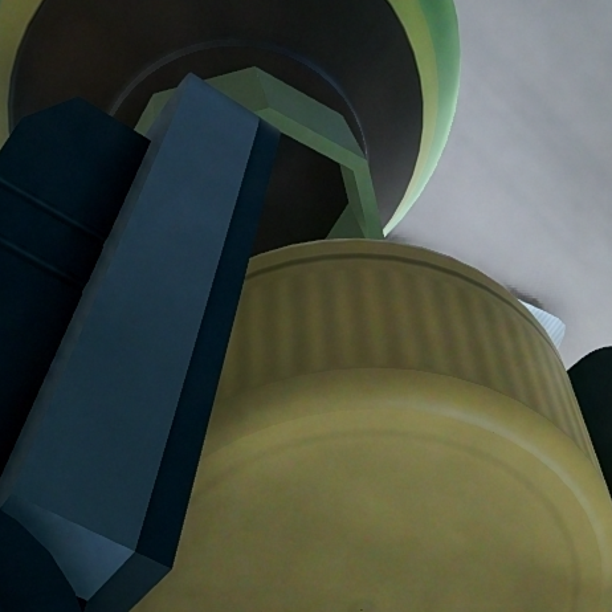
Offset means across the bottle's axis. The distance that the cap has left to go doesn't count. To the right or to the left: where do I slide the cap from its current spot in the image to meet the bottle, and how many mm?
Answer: To the left, 3.4 mm
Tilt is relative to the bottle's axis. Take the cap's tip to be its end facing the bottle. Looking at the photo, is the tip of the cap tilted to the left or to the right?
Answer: To the right.
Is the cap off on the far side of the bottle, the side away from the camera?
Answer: Yes
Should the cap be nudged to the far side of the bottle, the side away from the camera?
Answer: No
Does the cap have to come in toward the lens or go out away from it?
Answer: in
